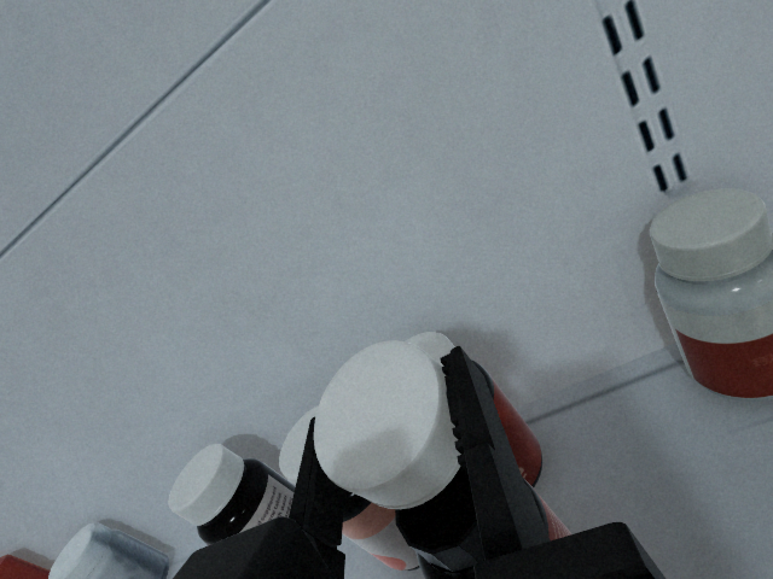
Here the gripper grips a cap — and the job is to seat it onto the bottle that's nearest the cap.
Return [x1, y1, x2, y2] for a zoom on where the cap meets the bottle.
[250, 249, 580, 579]
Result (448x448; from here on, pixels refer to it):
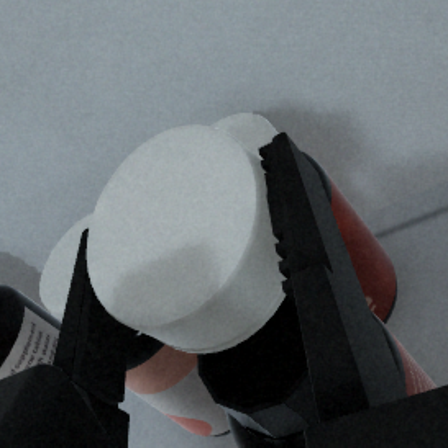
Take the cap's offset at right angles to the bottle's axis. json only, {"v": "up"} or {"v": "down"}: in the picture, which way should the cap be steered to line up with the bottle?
{"v": "down"}
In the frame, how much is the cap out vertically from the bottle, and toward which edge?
8.1 mm, toward the top edge
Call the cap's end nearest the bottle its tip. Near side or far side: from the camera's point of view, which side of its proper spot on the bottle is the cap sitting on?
Near side
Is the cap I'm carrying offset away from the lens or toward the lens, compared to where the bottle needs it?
It's offset toward the lens.
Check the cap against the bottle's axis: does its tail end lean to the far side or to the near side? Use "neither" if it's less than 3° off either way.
near side
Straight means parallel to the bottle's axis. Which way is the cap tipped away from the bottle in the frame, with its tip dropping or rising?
rising
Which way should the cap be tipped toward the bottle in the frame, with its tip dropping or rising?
dropping
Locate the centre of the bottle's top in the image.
(256, 332)
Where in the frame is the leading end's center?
(210, 244)
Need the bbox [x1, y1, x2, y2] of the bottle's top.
[197, 266, 322, 412]
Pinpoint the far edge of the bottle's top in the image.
(218, 294)
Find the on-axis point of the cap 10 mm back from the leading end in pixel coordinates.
(187, 229)
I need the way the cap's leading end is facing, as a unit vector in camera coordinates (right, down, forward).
[0.56, 0.55, 0.62]
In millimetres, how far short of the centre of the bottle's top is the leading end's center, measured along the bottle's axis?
42.7 mm
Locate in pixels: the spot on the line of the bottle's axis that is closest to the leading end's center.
(171, 253)
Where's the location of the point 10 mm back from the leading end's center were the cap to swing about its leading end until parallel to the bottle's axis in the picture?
(187, 221)
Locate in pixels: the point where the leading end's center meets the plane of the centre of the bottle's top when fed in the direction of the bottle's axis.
(293, 327)
